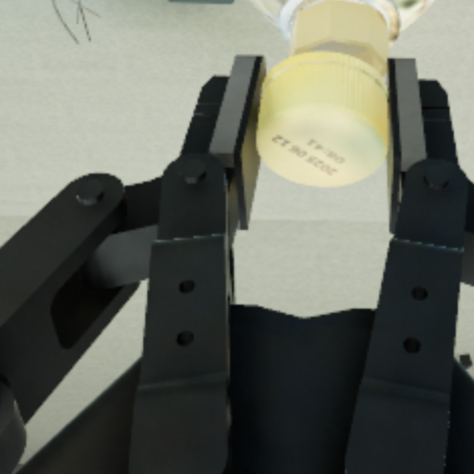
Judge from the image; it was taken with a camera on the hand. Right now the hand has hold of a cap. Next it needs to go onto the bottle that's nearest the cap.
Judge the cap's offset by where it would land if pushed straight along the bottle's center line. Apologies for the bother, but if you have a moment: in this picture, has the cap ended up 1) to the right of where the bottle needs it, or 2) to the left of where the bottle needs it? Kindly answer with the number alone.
2

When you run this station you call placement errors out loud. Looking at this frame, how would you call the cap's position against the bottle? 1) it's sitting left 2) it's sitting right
1

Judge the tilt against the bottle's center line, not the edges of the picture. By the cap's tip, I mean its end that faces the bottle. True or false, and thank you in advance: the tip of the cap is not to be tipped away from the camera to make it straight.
True

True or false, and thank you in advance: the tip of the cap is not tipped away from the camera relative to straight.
False
